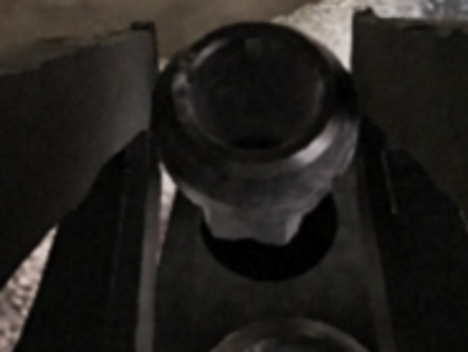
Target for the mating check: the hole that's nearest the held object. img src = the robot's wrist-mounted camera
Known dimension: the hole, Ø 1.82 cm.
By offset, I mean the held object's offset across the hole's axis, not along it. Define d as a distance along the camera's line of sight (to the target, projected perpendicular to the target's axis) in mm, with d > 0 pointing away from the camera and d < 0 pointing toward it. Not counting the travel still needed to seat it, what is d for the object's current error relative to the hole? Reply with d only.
2

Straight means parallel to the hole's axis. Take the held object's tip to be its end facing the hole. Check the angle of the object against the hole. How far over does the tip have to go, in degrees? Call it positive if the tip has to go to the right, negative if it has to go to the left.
-4°

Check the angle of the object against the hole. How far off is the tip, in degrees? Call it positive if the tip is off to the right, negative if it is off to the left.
+4°

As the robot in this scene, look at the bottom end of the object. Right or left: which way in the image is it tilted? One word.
right

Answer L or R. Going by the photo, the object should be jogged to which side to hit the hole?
R

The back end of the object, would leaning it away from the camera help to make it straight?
Yes

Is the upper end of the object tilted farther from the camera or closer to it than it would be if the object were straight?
closer

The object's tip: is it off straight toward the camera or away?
Away, by 2°.
